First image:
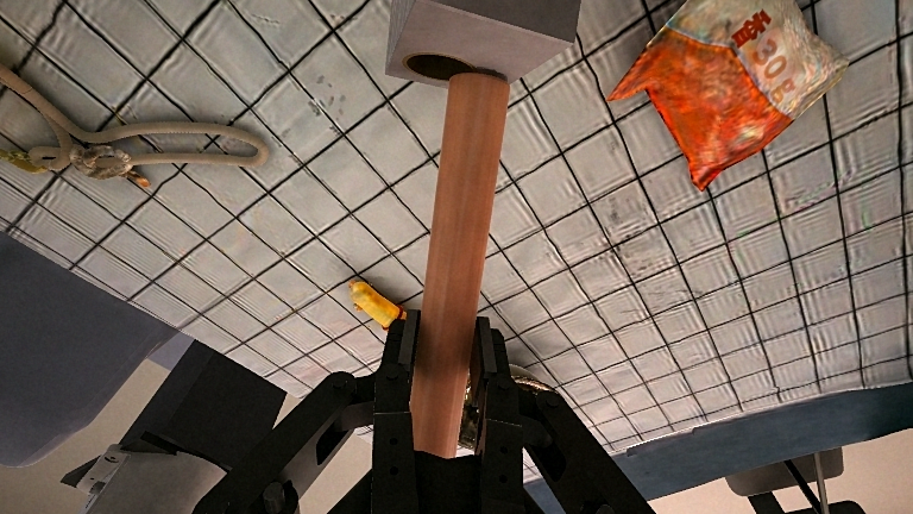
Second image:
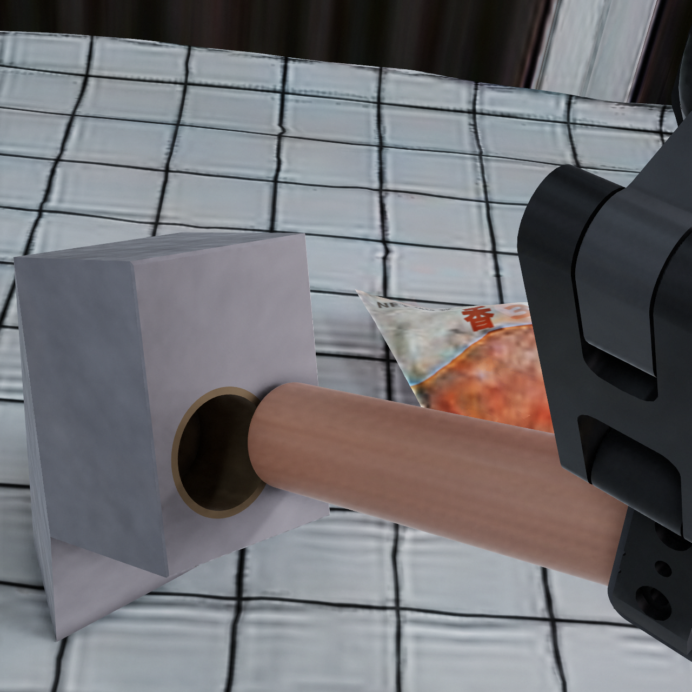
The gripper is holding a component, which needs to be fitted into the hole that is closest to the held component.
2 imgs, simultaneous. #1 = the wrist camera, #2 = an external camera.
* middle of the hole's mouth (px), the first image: (440, 68)
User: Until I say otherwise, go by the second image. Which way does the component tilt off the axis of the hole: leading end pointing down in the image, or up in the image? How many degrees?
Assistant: up, 2 degrees
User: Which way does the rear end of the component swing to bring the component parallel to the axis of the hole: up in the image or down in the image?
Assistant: up
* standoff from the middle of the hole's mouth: 1.5 mm
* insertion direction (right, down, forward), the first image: [0.13, -0.98, -0.12]
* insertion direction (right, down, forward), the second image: [-0.70, -0.07, 0.71]
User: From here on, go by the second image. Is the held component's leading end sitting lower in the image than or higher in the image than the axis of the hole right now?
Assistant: higher
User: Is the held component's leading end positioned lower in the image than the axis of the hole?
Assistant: no
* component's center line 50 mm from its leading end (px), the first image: (464, 199)
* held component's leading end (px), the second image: (285, 434)
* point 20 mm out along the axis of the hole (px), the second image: (281, 464)
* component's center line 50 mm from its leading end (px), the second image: (441, 473)
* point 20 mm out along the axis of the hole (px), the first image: (434, 118)
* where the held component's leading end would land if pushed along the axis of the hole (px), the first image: (480, 78)
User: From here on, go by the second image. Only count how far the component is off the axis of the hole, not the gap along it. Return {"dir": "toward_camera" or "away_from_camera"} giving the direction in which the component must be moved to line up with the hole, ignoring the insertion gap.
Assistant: {"dir": "toward_camera"}
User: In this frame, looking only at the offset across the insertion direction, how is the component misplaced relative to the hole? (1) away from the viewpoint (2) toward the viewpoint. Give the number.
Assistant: 1
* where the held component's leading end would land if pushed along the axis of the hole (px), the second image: (281, 433)
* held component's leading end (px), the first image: (480, 81)
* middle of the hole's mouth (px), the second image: (225, 452)
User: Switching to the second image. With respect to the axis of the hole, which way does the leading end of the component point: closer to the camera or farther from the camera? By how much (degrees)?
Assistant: closer, 1 degree
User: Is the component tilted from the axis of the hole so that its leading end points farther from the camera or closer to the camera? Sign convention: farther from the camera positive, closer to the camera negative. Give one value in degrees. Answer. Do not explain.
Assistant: -1
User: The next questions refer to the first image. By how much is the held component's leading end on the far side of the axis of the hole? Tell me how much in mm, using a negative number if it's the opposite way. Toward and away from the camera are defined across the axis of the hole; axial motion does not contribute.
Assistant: +4.4
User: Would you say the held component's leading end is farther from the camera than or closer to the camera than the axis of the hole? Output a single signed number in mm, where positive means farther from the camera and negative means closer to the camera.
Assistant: +4.4
